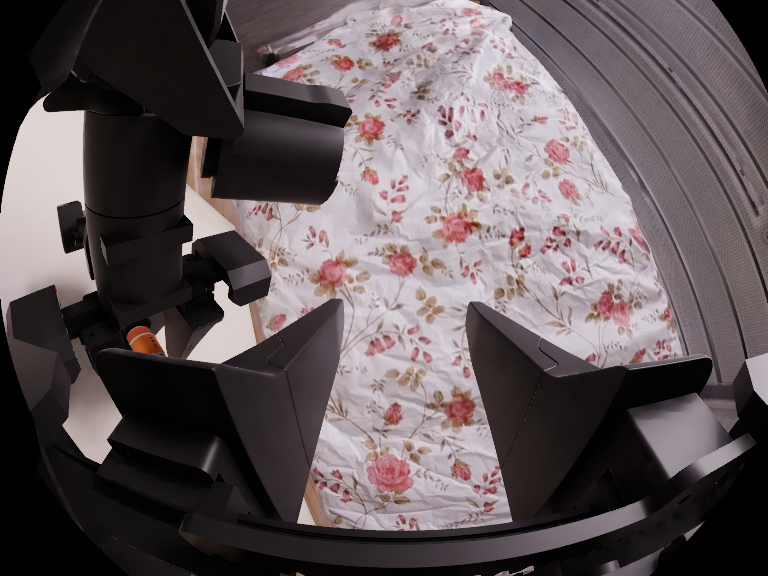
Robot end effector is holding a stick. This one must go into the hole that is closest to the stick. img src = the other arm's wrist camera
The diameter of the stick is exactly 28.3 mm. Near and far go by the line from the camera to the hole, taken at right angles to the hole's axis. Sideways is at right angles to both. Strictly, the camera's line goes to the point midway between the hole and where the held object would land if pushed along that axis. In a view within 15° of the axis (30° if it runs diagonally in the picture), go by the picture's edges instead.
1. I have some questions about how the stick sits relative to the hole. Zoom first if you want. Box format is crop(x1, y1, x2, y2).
crop(100, 290, 200, 390)
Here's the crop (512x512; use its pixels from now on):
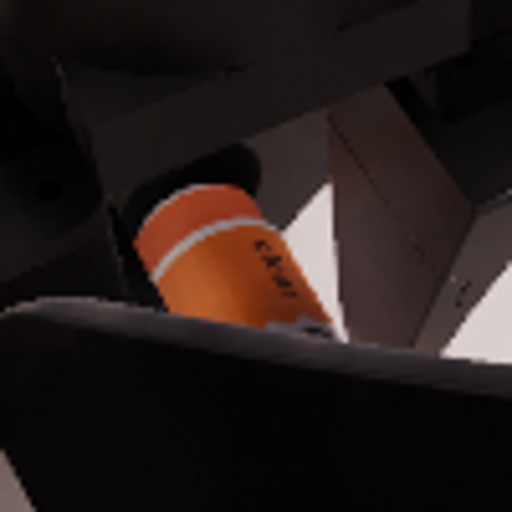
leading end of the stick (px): [190, 229]
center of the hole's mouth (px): [192, 198]
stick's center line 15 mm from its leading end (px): [224, 293]
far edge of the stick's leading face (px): [209, 265]
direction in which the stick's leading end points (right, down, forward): [-0.73, -0.63, 0.25]
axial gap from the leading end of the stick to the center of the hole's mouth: 6.0 mm
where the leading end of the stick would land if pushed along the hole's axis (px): [177, 202]
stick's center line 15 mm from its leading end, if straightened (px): [226, 298]

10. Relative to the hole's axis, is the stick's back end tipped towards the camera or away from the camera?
towards
